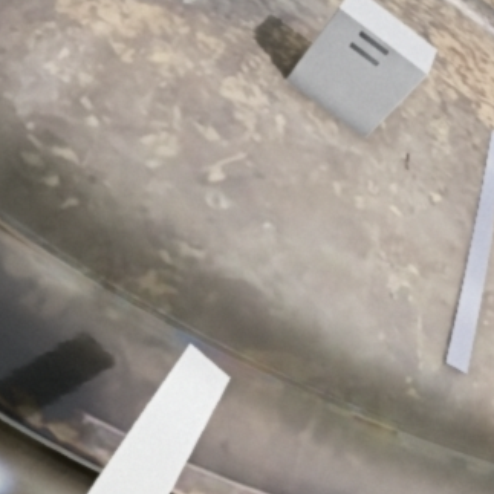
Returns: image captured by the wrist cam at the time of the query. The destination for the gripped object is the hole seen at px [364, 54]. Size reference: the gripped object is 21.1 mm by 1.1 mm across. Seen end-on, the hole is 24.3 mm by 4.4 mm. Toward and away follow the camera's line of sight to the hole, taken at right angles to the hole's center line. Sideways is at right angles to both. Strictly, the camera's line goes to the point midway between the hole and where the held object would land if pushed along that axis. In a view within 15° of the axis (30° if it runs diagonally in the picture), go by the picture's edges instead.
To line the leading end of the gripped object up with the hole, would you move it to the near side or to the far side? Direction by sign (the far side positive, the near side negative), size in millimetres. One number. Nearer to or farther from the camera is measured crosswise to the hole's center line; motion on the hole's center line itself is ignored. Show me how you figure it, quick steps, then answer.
Leading end at (209,361), hole at (364,54)
Gap along the axis ≈ 250.1 mm
Pushed straight in, it lands at (378,44)
Its miss has a component of 15.5 px to the near side
Scale that way ≈ 1.18 px/mm
Offset = 15.5 / 1.18 = 13.1 mm
Final answer: 13.1

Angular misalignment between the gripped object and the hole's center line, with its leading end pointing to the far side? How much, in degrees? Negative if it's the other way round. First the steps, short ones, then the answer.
If it were straight, the gripped object would be seen about 69° from end-on
It's seen about 39° from end-on
Its rear end leans 69 - 39 = 30° to the near side, so its leading end points to the far side
Final answer: 30

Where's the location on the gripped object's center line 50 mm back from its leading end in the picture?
(162,440)

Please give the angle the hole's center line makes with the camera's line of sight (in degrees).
35°

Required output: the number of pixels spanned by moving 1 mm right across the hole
1.4

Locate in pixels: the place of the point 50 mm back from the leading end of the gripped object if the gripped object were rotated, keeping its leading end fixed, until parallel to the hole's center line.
(153,470)
